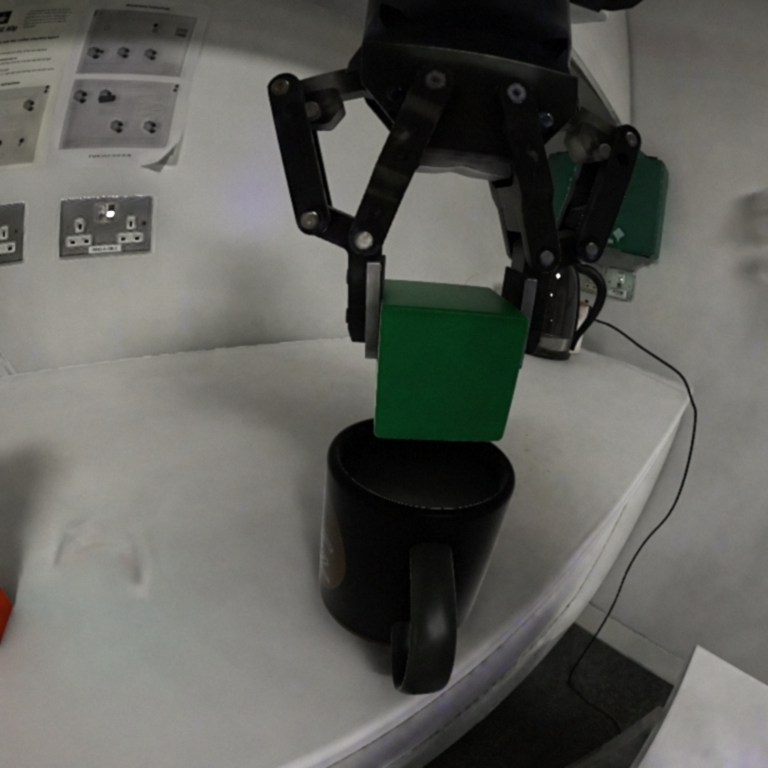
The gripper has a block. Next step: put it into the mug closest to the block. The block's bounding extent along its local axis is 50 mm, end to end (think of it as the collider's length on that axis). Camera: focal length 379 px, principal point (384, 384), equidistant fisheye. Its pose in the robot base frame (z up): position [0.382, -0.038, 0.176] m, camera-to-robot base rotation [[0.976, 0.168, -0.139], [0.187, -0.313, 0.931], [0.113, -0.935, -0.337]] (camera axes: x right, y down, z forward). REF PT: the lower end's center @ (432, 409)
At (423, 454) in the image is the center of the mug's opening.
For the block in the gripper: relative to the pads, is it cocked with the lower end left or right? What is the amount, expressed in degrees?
0.2° right
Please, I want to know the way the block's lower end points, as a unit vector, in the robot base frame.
[0.03, 0.12, -0.99]
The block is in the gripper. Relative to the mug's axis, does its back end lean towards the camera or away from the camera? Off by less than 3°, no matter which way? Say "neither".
Towards
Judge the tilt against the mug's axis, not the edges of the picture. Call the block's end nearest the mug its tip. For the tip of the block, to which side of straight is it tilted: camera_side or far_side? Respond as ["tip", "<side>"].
["tip", "far_side"]
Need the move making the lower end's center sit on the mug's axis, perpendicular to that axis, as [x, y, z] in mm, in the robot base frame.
[-0.1, 0.4, 0.0]
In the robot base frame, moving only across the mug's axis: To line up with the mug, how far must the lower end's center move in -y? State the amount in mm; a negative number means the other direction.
0
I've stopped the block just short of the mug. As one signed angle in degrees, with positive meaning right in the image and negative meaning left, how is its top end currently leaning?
-1.8°
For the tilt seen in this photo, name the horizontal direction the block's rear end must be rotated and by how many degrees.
Right, 1.8°
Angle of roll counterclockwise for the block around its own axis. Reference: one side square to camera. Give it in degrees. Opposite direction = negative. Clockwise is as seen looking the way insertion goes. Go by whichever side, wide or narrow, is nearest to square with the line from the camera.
10.9
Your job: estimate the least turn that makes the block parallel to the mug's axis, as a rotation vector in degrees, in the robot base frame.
[-7, 2, 0]
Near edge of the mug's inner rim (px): (413, 505)
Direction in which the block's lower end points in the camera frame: [-0.06, 0.90, 0.44]
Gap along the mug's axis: 23 mm
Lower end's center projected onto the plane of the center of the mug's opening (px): (423, 455)
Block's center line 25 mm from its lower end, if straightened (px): (441, 353)
